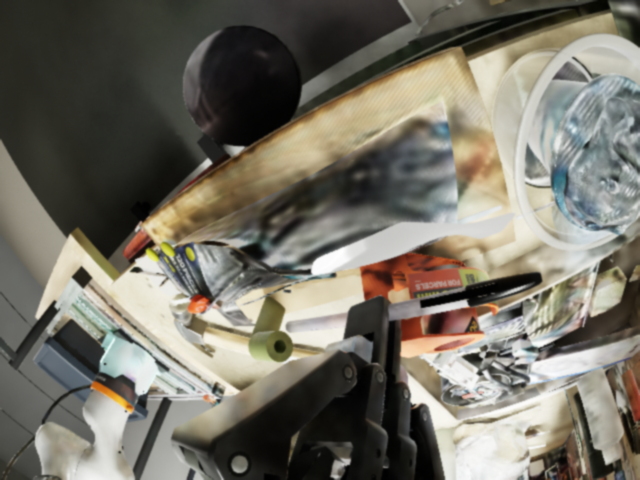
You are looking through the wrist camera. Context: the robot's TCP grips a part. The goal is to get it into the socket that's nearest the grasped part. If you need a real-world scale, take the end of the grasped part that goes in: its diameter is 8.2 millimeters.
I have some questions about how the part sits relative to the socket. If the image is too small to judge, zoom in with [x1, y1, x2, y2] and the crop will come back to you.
[240, 270, 340, 370]
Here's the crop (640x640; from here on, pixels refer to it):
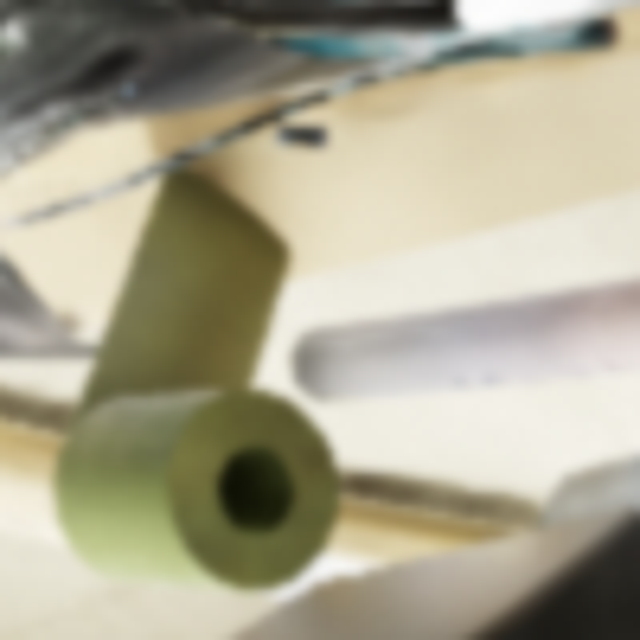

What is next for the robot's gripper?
Move the part 13.2 mm toward the bottom of the picture and 1.3 mm nearer to the camera. Then push it straight in.
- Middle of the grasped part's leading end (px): (319, 364)
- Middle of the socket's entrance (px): (256, 490)
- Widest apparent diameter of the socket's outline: 88 px
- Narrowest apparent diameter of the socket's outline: 75 px
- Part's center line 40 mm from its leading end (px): (583, 331)
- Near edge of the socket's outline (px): (218, 493)
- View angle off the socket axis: 33°
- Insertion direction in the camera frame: [-0.65, 0.30, 0.69]
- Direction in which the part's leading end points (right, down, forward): [-0.67, 0.30, 0.68]
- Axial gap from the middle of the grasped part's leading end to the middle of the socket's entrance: 12.0 mm
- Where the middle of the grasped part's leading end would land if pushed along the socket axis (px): (256, 371)
